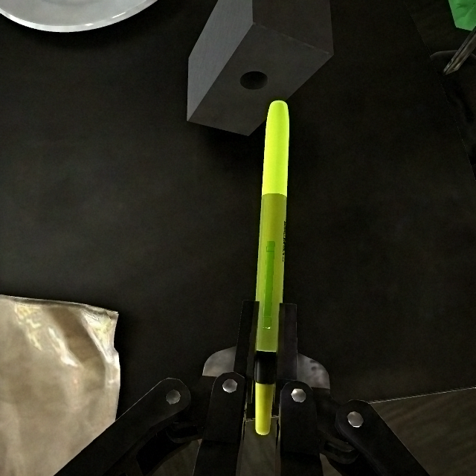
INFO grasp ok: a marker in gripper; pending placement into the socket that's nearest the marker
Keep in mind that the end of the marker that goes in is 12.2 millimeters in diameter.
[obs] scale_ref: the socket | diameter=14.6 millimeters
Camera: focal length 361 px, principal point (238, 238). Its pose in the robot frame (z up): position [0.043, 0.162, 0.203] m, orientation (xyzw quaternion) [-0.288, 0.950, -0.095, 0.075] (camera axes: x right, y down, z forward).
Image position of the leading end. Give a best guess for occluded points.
(278, 104)
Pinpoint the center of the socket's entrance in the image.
(254, 80)
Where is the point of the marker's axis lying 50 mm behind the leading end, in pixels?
(274, 195)
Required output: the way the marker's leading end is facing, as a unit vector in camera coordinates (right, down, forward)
[0.07, -0.98, 0.20]
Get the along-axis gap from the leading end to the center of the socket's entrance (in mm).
10.1 mm
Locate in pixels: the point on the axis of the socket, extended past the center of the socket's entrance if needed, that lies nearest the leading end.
(254, 98)
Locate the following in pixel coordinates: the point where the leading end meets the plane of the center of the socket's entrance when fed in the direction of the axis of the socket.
(278, 87)
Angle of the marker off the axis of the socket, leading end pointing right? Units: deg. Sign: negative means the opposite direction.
5
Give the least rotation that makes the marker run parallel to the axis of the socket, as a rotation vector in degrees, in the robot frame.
[1, 1, 4]
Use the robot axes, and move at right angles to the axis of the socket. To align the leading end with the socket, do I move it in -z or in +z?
+z
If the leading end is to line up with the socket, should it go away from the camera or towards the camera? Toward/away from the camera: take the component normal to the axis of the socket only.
towards
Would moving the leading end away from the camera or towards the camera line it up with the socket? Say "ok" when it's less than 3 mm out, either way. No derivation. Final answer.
towards
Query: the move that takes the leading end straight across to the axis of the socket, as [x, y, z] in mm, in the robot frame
[10.3, 7.1, 6.5]
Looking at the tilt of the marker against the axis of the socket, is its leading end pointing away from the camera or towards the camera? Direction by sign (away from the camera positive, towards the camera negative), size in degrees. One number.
-1
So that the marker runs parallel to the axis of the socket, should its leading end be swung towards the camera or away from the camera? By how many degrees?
away, 1°
